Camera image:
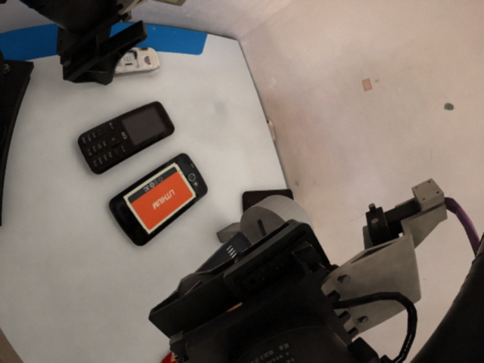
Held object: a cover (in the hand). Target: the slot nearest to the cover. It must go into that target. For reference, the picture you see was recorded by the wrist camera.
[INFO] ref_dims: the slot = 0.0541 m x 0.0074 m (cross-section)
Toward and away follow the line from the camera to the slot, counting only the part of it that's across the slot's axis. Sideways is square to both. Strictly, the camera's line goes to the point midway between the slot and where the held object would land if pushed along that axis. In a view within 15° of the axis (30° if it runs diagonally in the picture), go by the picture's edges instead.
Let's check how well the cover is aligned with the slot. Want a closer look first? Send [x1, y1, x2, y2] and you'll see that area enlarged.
[220, 190, 320, 290]
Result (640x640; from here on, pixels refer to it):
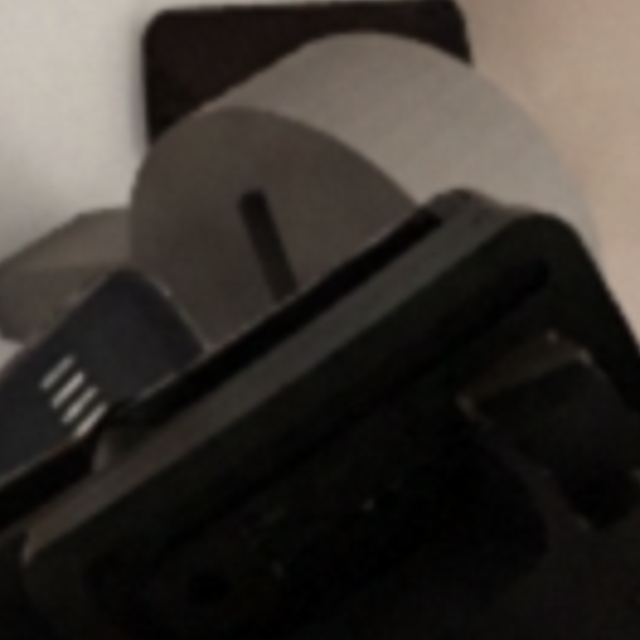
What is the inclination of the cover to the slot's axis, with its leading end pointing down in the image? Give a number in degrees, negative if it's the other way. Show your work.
Leading end at x=209, y=361
10 mm back along its center line: x=175, y=400
If it were straight, that would be at x=169, y=391
The difference has a component of 10.5 px down in the image
At about 5.97 px/mm, that's 10.5 / 5.97 = 1.8 mm
Its rear end leans asin(1.8 / 10) = 10° that way, so its leading end points up in the image
So: -10
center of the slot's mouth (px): x=298, y=328
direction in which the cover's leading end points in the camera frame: [0.59, -0.48, 0.65]
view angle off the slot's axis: 52 degrees
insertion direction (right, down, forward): [0.69, -0.32, 0.65]
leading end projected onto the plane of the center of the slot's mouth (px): x=276, y=310
